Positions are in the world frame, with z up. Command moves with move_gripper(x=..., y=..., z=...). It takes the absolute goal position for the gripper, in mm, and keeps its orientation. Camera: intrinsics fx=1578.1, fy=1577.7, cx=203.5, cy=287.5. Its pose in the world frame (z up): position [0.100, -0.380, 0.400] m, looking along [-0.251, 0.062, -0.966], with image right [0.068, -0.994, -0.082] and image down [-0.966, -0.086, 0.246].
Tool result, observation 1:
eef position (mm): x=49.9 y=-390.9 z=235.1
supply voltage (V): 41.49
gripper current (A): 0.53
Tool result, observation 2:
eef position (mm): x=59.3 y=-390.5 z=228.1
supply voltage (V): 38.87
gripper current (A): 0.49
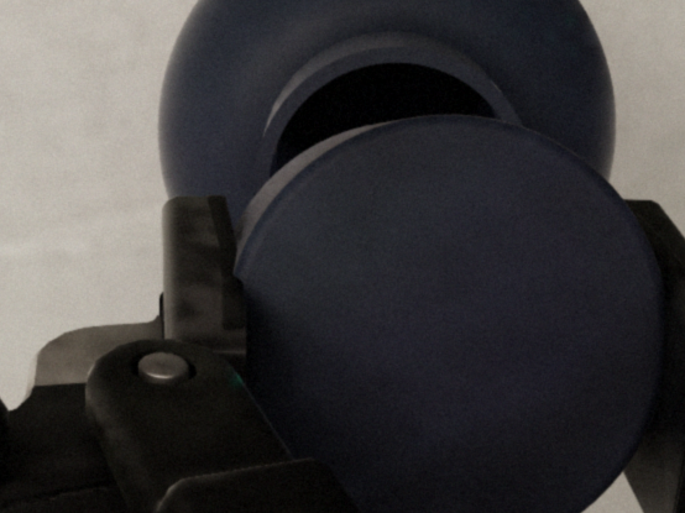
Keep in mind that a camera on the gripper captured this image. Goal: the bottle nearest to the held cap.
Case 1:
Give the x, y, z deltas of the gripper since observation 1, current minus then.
x=9.4 y=0.4 z=-7.0
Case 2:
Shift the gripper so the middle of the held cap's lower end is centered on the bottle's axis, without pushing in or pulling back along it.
move_gripper(x=67.4, y=-389.7, z=228.1)
